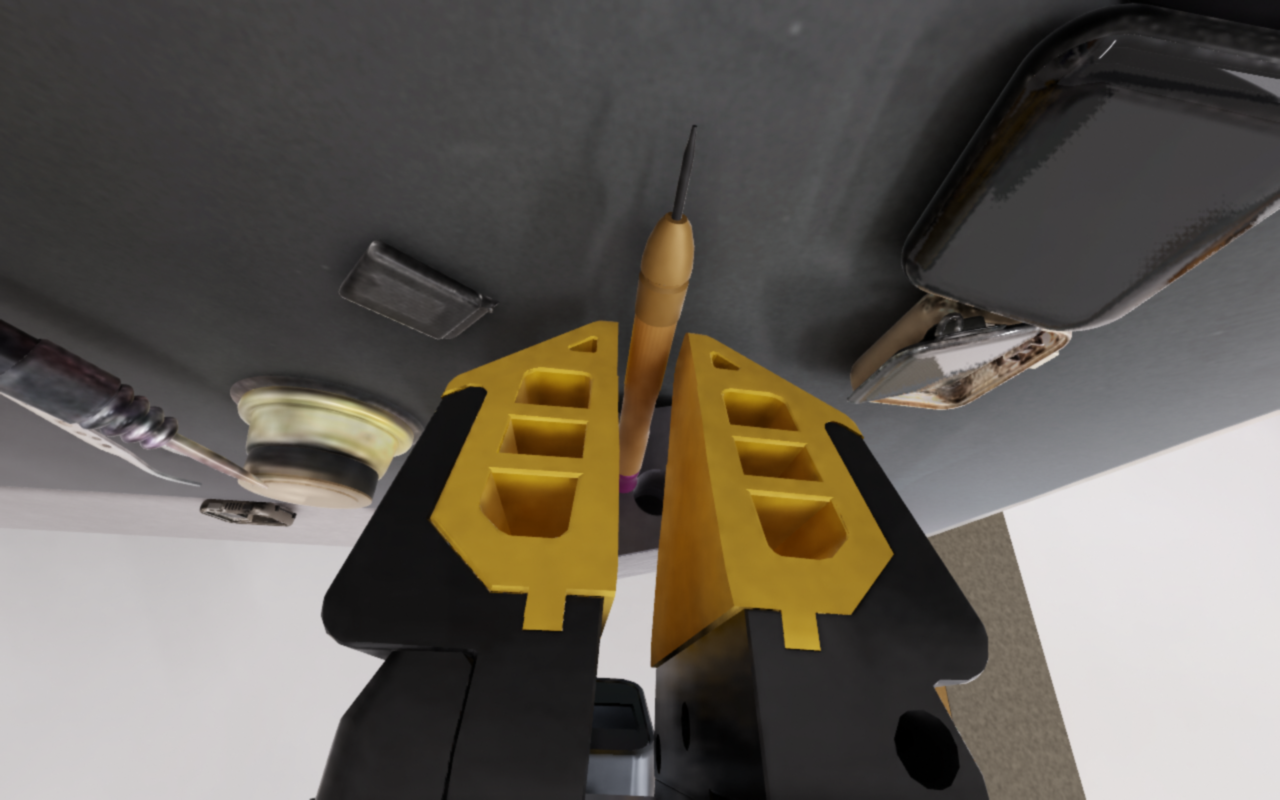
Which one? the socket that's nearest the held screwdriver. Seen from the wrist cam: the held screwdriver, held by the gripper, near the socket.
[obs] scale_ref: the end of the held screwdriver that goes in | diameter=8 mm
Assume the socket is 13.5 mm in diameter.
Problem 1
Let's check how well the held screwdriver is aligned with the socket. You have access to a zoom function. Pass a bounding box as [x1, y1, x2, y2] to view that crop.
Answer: [490, 390, 690, 590]
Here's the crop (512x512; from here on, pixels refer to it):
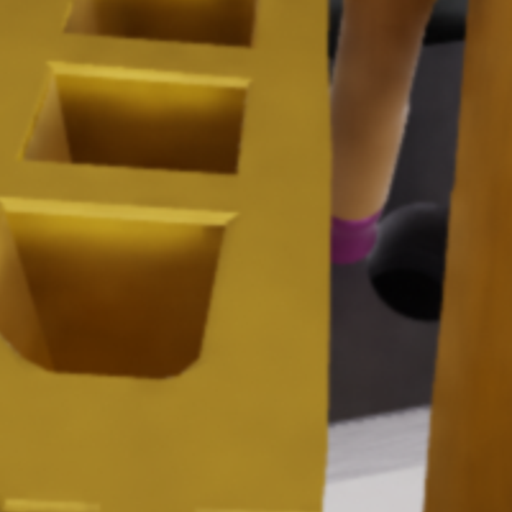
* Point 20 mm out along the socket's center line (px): (450, 203)
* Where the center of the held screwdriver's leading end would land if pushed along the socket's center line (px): (340, 239)
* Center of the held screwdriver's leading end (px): (340, 235)
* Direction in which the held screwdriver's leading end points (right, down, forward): [-0.13, 0.63, 0.77]
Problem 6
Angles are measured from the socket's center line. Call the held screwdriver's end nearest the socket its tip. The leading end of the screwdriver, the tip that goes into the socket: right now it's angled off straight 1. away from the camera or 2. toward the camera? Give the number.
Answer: 2
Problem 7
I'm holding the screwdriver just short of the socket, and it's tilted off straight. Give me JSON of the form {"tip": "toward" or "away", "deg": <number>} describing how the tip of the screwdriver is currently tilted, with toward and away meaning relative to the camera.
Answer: {"tip": "toward", "deg": 13}
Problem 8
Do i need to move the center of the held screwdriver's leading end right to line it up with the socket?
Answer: Yes
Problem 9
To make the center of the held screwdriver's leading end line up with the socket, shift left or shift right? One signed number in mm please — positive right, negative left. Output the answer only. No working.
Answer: 10.0
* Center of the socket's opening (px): (427, 260)
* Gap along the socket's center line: 1.6 mm
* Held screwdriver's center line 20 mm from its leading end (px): (361, 133)
